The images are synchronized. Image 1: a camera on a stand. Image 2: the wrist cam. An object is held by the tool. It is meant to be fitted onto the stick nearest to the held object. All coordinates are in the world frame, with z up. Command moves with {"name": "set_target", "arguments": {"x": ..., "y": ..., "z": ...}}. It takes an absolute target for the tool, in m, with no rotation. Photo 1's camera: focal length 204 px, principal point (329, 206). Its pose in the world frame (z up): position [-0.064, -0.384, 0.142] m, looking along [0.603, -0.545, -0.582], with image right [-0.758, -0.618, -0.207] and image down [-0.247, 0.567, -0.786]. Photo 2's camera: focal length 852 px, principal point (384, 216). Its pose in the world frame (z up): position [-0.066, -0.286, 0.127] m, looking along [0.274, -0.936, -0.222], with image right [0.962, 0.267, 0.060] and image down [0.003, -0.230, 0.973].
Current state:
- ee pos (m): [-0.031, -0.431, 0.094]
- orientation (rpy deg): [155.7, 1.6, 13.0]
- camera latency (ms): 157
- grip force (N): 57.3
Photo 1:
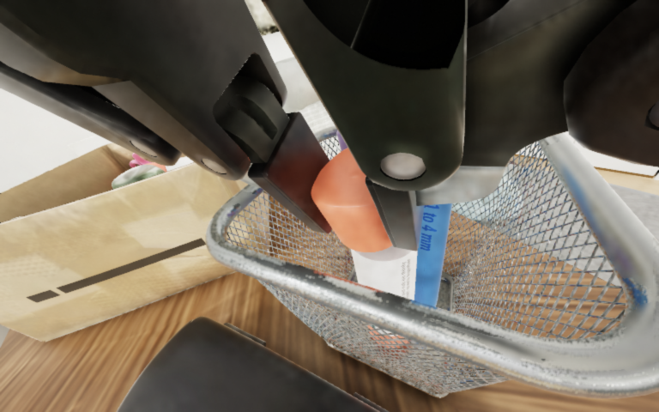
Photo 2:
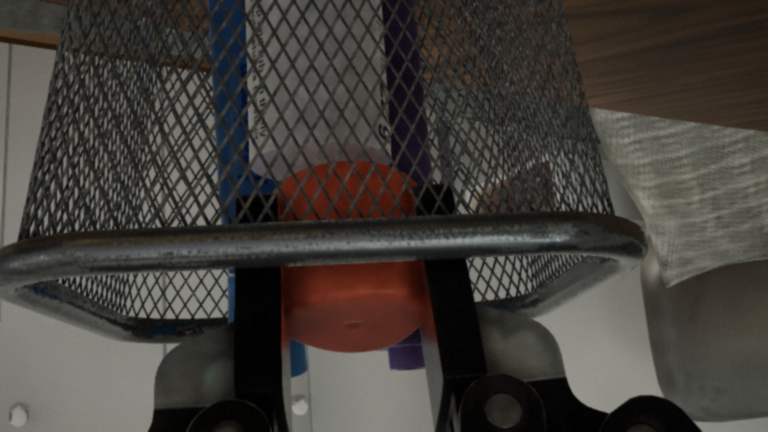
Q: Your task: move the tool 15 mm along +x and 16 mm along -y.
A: {"name": "set_target", "arguments": {"x": -0.016, "y": -0.447, "z": 0.094}}
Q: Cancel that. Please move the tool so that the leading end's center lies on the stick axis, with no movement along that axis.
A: {"name": "set_target", "arguments": {"x": -0.035, "y": -0.432, "z": 0.094}}
